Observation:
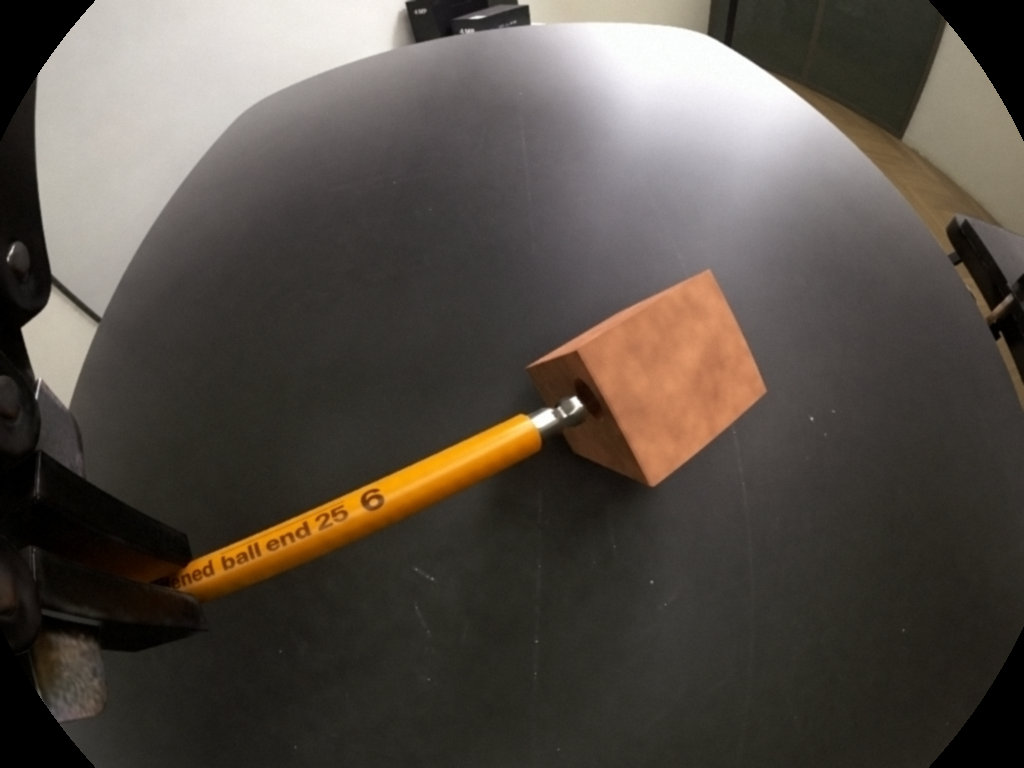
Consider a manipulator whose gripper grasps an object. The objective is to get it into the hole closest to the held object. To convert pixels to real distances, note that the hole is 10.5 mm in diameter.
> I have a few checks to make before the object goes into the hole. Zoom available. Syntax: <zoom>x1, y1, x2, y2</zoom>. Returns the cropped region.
<zoom>490, 290, 670, 470</zoom>
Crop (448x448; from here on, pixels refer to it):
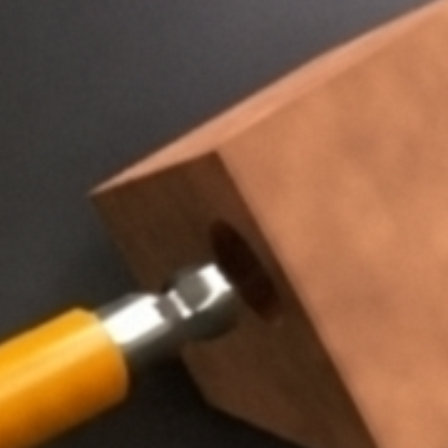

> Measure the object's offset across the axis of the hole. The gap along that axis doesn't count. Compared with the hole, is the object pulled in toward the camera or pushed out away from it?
Pulled in

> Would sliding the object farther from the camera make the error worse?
No

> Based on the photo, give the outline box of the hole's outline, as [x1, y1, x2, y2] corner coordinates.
[208, 217, 282, 326]

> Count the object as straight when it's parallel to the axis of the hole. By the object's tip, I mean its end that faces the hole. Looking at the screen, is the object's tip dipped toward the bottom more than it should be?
Yes

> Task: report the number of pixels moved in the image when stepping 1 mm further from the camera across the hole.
3.5

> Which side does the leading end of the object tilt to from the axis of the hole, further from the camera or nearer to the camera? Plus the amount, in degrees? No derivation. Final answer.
14 degrees further

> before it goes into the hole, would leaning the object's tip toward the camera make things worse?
no

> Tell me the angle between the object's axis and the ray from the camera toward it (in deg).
61

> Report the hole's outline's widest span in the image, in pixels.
126

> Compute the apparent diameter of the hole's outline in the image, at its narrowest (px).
36

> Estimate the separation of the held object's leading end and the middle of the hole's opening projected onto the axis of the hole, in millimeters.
3.3

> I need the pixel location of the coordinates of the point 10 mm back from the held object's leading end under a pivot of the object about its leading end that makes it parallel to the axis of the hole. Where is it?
(117, 358)

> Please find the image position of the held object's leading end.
(224, 291)

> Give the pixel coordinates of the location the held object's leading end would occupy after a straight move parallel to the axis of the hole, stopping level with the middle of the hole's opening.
(258, 269)

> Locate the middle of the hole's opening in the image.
(244, 272)

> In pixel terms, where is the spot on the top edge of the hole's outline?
(210, 219)

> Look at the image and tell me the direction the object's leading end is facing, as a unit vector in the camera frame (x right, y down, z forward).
[0.85, -0.37, 0.36]

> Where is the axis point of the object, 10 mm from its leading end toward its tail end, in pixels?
(119, 344)

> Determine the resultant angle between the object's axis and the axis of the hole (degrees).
15
